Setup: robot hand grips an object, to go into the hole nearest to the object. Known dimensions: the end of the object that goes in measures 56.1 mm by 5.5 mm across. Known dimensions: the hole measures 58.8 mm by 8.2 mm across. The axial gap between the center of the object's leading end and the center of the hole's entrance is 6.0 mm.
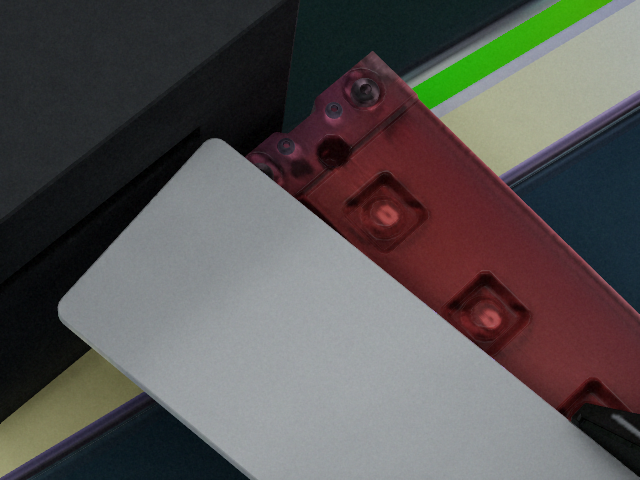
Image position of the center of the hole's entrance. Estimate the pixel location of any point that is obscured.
[102, 210]
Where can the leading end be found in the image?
[133, 221]
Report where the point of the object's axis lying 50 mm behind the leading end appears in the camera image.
[303, 361]
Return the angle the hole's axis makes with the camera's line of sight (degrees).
72°
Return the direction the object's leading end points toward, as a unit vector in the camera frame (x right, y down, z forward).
[-0.77, -0.63, 0.09]
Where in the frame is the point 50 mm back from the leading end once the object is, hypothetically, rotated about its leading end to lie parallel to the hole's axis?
[281, 380]
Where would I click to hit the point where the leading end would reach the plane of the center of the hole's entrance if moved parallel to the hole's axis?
[116, 203]
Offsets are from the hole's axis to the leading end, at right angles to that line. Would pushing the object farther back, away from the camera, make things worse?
Yes
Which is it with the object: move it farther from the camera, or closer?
Move it closer to the camera, 3.2 mm.
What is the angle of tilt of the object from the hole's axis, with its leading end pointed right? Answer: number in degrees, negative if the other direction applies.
-8
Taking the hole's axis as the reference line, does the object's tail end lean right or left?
Right
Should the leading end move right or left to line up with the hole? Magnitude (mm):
Left, 3.5 mm
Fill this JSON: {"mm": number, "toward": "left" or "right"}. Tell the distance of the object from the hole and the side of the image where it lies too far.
{"mm": 3.5, "toward": "right"}
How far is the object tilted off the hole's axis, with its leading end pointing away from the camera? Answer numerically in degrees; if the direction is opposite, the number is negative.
-6
